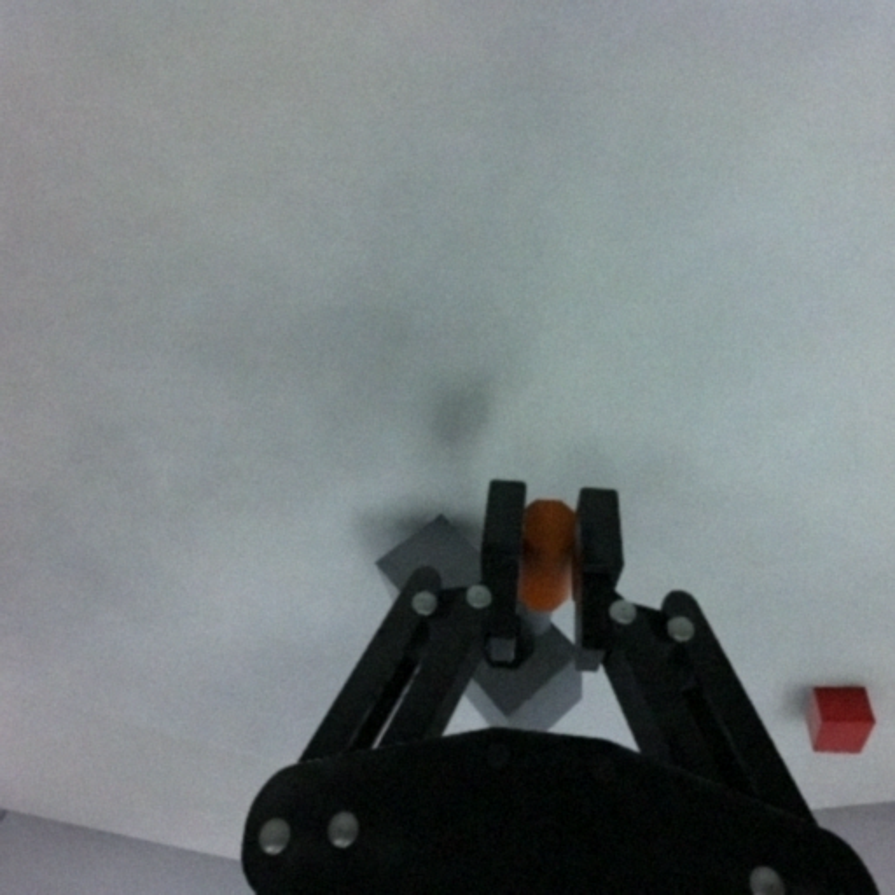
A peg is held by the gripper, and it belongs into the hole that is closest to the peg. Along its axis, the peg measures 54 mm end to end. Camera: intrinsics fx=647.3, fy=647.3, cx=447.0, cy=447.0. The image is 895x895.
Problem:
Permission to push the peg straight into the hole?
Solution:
Not yet. Swing the peg's rear end 5.0 degrees left, pivoting on its leading end. Move the peg 9.3 mm left. Then guide it straight in.
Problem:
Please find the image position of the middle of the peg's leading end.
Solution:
(537, 631)
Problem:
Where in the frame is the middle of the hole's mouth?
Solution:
(505, 640)
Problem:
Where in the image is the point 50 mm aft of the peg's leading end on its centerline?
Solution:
(547, 533)
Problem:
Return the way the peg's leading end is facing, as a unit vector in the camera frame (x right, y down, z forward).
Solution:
[0.06, 0.65, 0.76]
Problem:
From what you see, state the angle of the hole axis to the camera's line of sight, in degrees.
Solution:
24.7 degrees
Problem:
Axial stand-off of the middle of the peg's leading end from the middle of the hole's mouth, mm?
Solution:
2.2 mm
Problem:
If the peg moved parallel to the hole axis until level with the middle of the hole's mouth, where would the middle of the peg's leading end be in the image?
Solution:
(538, 635)
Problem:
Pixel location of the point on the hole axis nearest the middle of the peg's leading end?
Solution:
(504, 636)
